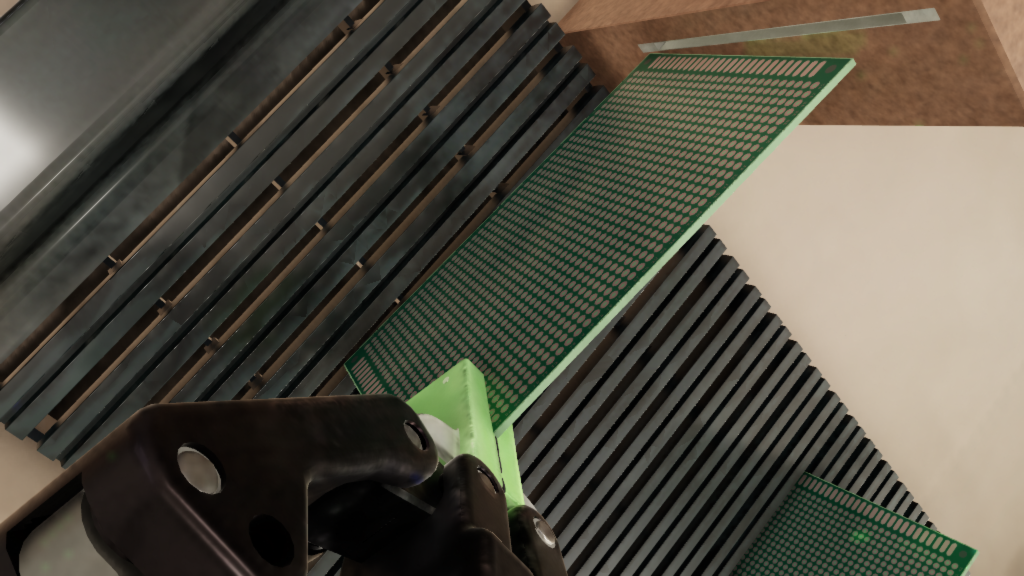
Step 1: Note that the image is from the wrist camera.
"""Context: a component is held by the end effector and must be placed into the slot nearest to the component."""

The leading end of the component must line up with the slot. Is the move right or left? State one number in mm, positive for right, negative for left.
1
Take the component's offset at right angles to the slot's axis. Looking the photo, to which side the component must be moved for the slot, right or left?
Right
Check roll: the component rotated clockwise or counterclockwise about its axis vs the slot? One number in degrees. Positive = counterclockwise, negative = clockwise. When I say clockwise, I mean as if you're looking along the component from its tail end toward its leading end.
2
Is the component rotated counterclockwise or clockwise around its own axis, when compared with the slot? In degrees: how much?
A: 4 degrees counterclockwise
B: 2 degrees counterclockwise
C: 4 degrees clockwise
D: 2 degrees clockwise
B
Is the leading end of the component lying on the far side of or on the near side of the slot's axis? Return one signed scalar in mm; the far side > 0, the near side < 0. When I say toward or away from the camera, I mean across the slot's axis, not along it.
0
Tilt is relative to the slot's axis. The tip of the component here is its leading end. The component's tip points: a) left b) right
b
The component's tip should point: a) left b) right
a
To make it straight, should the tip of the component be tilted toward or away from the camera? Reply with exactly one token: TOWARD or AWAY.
AWAY
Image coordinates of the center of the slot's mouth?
[759, 34]
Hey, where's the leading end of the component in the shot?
[736, 57]
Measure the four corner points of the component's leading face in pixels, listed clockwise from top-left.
[650, 52], [853, 57], [857, 63], [653, 57]
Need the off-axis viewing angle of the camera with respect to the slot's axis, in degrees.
57
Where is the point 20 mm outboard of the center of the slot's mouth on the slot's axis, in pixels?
[710, 92]
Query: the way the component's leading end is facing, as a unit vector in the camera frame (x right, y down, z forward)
[0.70, -0.71, 0.08]
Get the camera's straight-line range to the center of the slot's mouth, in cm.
22.9 cm
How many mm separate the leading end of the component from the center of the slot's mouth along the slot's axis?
9 mm
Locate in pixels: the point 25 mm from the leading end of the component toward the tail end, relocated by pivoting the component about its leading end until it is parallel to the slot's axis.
[673, 131]
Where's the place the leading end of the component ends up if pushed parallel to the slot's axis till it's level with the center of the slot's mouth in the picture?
[757, 32]
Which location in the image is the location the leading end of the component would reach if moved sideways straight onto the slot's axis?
[738, 59]
